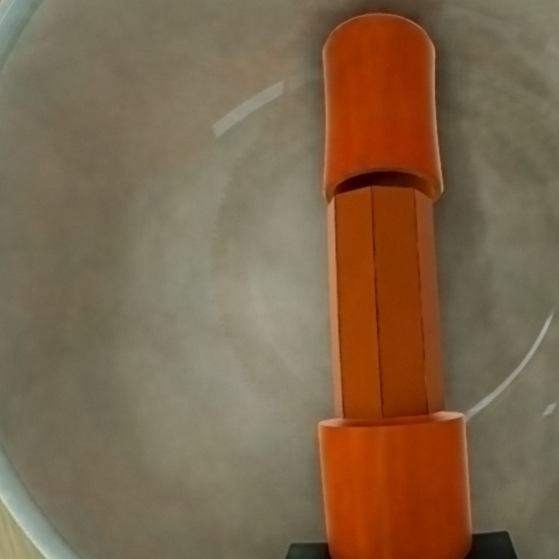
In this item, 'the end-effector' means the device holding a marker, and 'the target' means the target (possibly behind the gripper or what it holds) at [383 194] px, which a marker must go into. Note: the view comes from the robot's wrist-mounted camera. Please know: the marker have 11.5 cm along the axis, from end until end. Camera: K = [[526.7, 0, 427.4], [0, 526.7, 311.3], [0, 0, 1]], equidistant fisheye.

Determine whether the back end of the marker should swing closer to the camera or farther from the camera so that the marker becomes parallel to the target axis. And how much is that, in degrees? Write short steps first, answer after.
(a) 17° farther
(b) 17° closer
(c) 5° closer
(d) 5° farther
If it were straight, the marker would be seen about 66° from end-on
It's seen about 71° from end-on
Its back end leans 71 - 66 = 5° farther from the camera, so its leading end points closer to the camera
Answer: c
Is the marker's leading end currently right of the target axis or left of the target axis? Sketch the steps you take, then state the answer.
Leading end at [379, 203], target at [383, 194]
Gap along the axis ≈ 5.3 mm
Pushed straight in, it lands at [377, 167]
Its miss has a component of 4.6 px left
Scale that way ≈ 7.19 px/mm
Offset = 4.6 / 7.19 = 0.6 mm
Answer: Left
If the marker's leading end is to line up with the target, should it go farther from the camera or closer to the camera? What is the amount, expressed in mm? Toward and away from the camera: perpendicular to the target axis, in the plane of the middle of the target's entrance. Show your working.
Leading end at [379, 203], target at [383, 194]
Gap along the axis ≈ 5.3 mm
Pushed straight in, it lands at [377, 167]
Its miss has a component of 27.7 px closer to the camera
Scale that way ≈ 3.21 px/mm
Offset = 27.7 / 3.21 = 8.6 mm
Answer: 8.6 mm farther
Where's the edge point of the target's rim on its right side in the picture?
[434, 193]
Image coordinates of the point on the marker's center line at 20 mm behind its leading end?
[387, 361]
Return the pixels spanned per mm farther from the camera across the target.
2.9
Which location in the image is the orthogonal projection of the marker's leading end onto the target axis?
[384, 228]
